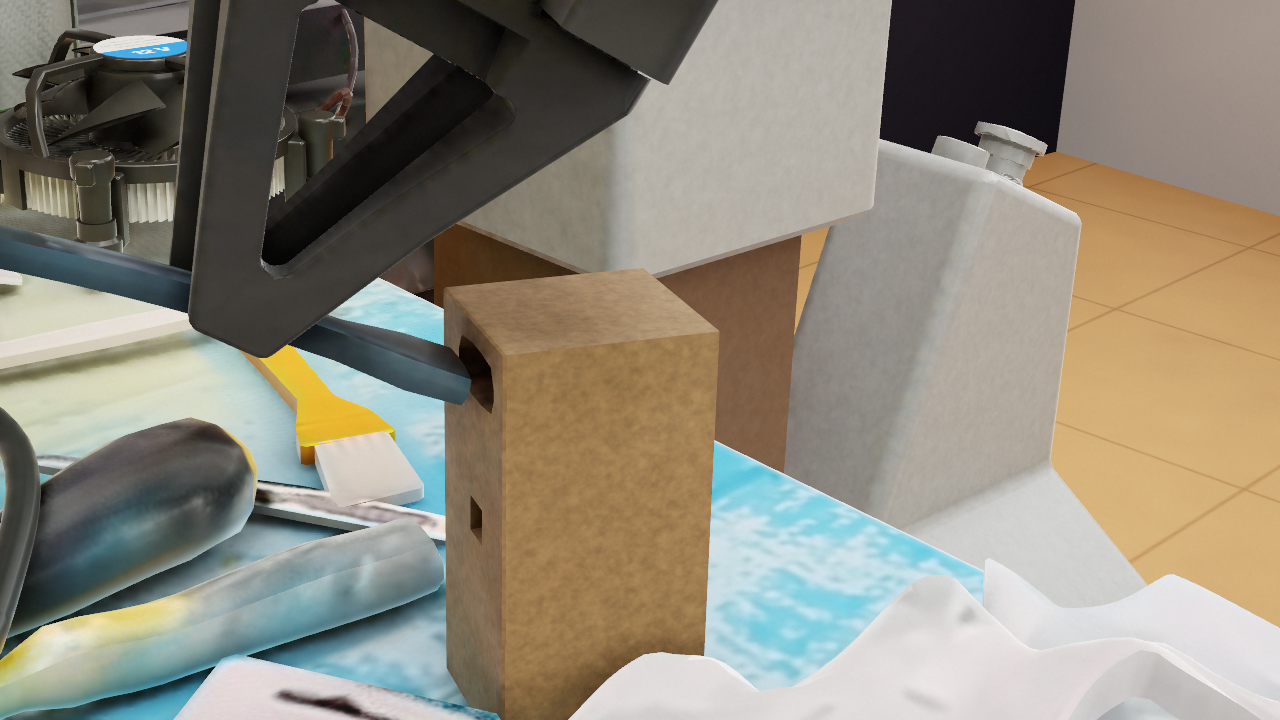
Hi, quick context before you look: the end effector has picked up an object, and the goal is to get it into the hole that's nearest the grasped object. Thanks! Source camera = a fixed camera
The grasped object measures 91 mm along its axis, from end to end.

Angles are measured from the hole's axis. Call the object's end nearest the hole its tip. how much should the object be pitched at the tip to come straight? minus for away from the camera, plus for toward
+4°

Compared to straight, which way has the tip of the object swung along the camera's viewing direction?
Away from the camera

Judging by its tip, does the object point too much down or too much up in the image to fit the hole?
down
